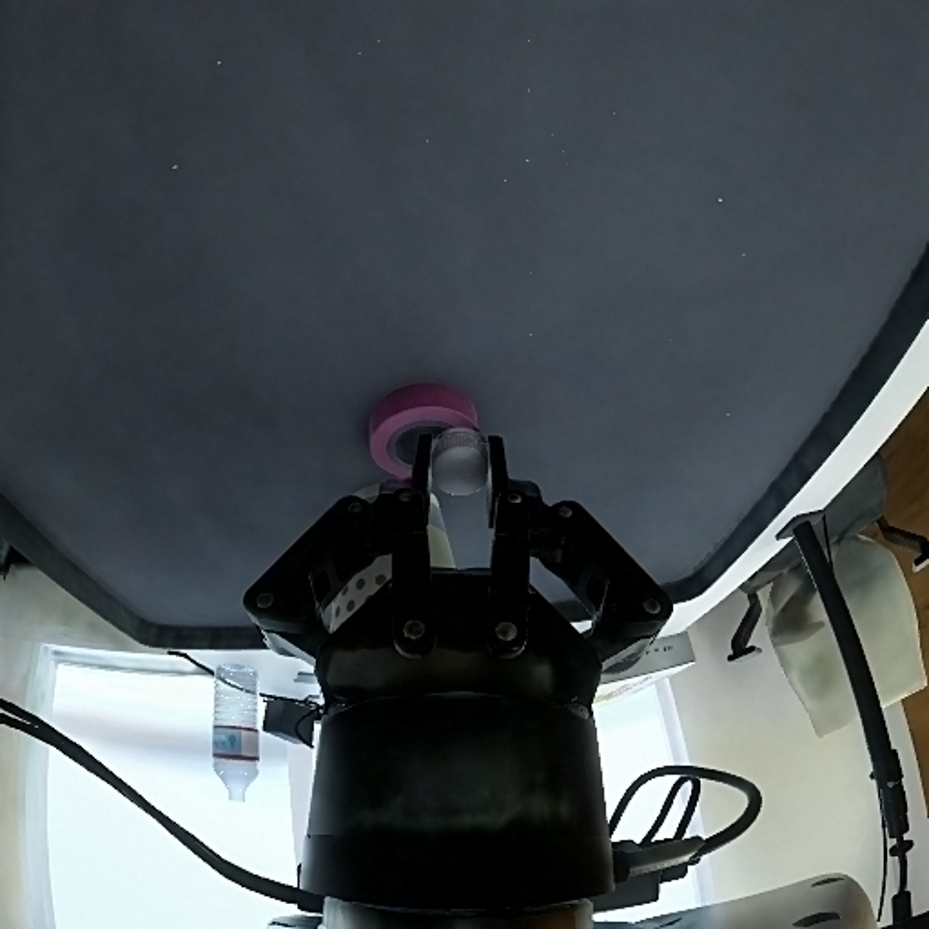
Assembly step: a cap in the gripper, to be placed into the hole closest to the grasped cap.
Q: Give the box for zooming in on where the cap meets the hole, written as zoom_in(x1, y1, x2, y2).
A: zoom_in(320, 360, 540, 580)
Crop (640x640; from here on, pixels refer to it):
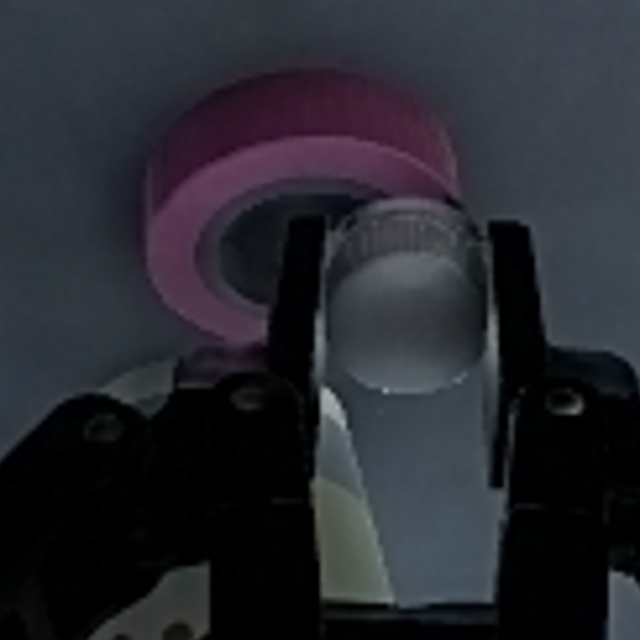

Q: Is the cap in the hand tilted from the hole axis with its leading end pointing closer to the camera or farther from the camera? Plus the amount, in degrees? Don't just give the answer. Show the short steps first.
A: If it were straight, the cap would be seen about 51° from end-on
It's seen about 31° from end-on
Its rear end leans 51 - 31 = 20° closer to the camera, so its leading end points farther from the camera
So: Farther, 20°

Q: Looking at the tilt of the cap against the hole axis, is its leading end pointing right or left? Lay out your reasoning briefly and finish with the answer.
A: Leading end at (407, 270)
10 mm back along its center line: (407, 305)
If it were straight, that would be at (415, 320)
The difference has a component of 6.1 px left
At about 6.52 px/mm, that's 6.1 / 6.52 = 0.9 mm
Its rear end leans asin(0.9 / 10) = 5° that way, so its leading end points right
So: Right
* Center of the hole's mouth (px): (307, 254)
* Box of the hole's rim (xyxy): [216, 191, 398, 310]
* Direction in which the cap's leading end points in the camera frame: [-0.01, -0.54, 0.84]
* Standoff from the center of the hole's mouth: 5.2 mm
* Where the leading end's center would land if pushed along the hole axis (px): (403, 245)
